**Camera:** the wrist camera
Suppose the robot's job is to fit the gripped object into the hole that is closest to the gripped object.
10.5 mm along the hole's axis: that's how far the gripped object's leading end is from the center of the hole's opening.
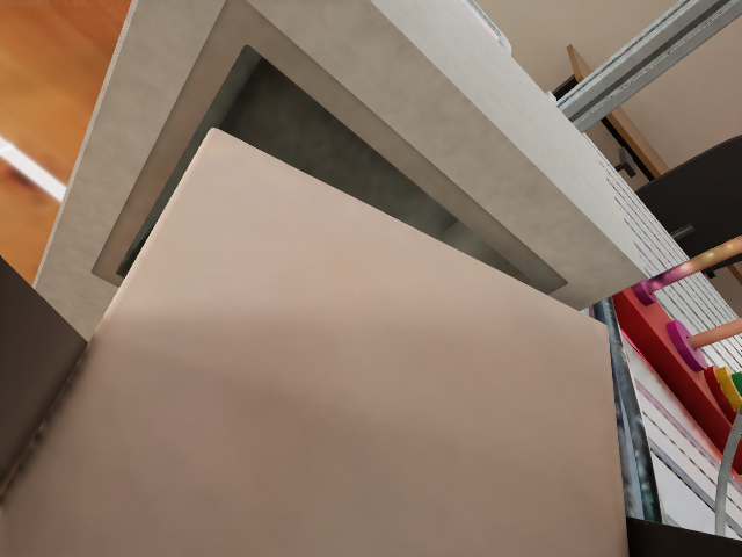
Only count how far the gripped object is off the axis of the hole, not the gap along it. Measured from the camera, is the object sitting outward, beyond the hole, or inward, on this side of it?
Inward
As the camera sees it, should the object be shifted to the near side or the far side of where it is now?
the far side
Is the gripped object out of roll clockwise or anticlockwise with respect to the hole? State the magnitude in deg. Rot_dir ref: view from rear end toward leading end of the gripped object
anticlockwise, 10°
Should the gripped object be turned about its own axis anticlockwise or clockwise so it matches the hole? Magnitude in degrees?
clockwise, 10°
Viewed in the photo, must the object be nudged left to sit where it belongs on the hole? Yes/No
Yes
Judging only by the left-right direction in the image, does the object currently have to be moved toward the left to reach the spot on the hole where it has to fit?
Yes
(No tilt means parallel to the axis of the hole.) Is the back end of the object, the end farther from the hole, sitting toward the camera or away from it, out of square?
Away from it
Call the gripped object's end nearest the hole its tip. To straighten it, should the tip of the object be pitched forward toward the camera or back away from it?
The tip should be pitched back away from the camera.
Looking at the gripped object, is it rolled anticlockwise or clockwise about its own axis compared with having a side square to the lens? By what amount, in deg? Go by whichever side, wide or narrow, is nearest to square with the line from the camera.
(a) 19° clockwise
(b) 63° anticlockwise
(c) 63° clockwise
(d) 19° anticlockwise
a
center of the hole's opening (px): (306, 277)
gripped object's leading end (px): (344, 317)
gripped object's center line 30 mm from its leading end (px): (298, 501)
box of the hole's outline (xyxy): [114, 42, 534, 392]
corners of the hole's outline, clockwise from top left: (246, 42), (534, 282), (336, 392), (114, 273)
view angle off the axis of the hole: 48°
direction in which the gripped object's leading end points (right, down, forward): [0.19, -0.84, 0.51]
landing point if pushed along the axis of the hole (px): (354, 276)
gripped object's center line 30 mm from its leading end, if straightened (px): (303, 491)
